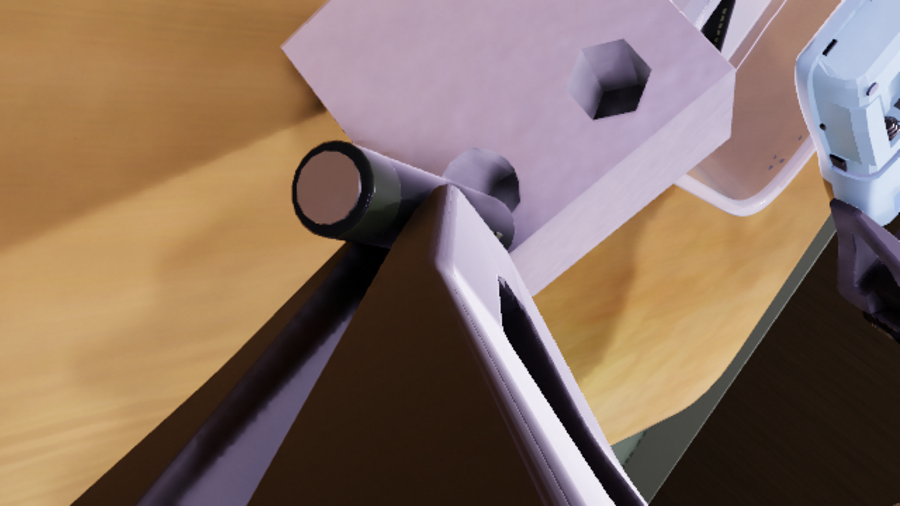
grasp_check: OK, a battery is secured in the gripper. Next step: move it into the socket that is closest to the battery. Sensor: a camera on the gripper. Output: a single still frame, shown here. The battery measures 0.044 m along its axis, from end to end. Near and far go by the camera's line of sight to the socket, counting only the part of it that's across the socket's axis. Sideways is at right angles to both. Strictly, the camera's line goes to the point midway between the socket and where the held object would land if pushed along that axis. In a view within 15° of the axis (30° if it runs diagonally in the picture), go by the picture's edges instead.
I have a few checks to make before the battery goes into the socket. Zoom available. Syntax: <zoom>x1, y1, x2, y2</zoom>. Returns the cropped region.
<zoom>320, 100, 600, 380</zoom>
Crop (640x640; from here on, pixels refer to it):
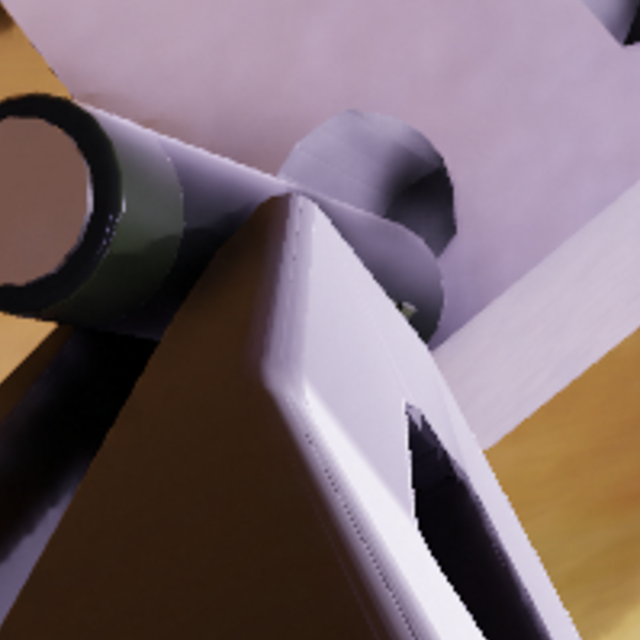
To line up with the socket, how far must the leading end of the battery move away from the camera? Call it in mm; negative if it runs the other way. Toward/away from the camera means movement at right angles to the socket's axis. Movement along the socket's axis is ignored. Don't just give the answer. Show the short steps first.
Leading end at (381, 300), socket at (362, 206)
Gap along the axis ≈ 1.6 mm
Pushed straight in, it lands at (387, 302)
Its miss has a component of 59.9 px nearer to the camera
Scale that way ≈ 14.11 px/mm
Offset = 59.9 / 14.11 = 4.2 mm
Answer: 4.2
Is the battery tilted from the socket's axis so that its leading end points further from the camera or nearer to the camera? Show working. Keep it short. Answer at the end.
Leading end at (381, 300)
30 mm back along its center line: (162, 241)
If it were straight, that would be at (225, 249)
The difference has a component of 63.1 px further from the camera
At about 17.92 px/mm, that's 63.1 / 17.92 = 3.5 mm
Its rear end leans asin(3.5 / 30) = 7° that way, so its leading end points nearer to the camera
Answer: nearer
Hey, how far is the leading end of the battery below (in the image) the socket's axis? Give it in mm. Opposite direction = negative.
5.4
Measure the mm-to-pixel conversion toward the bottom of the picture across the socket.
14.7
